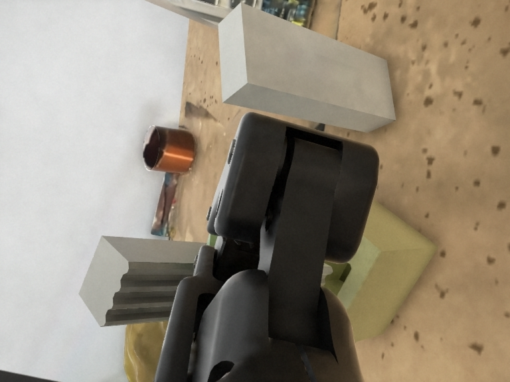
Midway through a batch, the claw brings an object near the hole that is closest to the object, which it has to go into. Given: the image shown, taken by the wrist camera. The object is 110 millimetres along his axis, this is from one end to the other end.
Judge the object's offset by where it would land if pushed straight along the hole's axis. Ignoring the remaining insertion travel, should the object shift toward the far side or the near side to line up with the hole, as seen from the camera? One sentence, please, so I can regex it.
It should shift toward the near side.

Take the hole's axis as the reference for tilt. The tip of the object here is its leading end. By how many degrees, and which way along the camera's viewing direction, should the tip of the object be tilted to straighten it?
8° toward the camera

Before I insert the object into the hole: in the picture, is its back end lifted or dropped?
Lifted

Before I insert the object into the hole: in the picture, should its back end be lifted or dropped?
Dropped

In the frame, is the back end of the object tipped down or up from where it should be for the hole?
up
